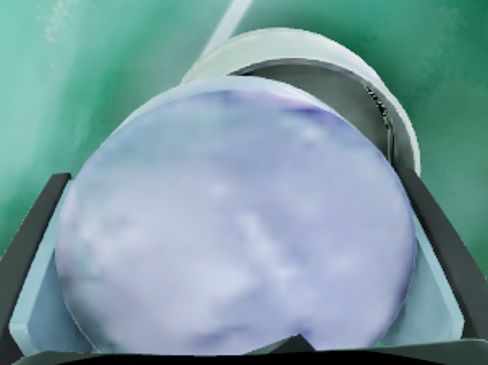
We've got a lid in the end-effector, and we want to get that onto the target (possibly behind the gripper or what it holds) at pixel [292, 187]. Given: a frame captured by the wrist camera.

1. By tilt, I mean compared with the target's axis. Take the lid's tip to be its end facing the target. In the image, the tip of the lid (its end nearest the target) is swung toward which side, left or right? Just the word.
left
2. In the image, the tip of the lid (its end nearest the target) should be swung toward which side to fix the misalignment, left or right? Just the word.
right
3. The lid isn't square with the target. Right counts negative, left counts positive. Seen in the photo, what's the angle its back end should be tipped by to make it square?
2°
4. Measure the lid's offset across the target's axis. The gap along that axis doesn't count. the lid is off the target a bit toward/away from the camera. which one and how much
away, 4.2 mm
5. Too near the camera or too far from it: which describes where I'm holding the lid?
Too far from it.
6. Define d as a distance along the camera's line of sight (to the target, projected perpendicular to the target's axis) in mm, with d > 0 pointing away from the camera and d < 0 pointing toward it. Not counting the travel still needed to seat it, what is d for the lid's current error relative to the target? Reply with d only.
4.2
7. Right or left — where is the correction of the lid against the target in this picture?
Right
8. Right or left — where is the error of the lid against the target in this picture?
Left
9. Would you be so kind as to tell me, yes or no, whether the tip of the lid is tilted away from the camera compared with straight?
Yes
